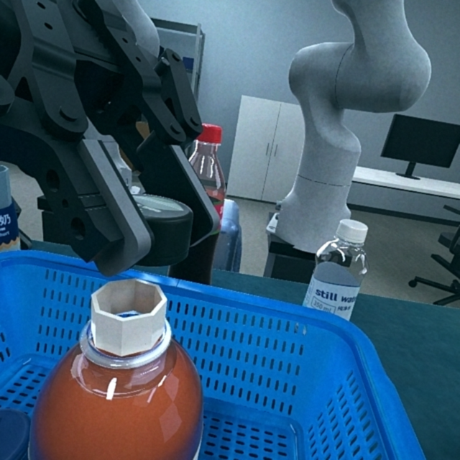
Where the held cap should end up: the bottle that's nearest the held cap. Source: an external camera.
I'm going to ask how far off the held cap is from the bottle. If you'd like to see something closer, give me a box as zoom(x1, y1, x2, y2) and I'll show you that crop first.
zoom(70, 160, 260, 350)
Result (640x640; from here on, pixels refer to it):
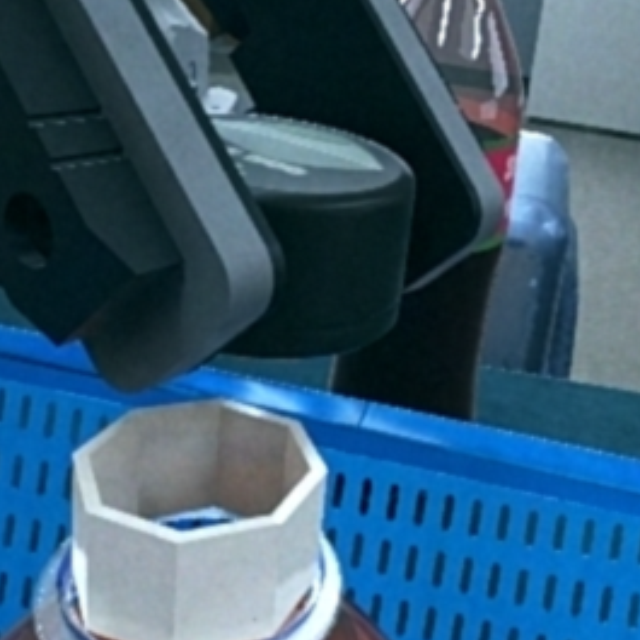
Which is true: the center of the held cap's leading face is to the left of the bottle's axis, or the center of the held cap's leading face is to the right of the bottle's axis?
right
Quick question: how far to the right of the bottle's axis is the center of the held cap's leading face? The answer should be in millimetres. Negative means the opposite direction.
4.7
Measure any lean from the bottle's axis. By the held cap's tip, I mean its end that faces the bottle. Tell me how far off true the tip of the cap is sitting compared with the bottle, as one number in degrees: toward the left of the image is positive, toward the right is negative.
3°
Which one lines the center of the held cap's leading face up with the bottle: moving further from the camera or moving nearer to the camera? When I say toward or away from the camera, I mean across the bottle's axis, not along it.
nearer
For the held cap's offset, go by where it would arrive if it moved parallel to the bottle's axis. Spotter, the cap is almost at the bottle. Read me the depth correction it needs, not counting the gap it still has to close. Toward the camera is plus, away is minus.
+12.7 mm
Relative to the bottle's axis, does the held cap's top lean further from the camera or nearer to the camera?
further
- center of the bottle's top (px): (203, 462)
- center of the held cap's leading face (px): (258, 297)
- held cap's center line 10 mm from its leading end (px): (270, 212)
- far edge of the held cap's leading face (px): (259, 246)
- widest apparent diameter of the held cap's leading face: 287 px
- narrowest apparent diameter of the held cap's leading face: 115 px
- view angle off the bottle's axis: 55°
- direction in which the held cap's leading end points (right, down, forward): [-0.20, 0.93, 0.31]
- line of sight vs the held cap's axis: 66°
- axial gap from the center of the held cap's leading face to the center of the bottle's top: 12.9 mm
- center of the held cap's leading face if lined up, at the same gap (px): (209, 352)
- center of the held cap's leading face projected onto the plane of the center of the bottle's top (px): (251, 398)
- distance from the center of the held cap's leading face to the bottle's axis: 13.5 mm
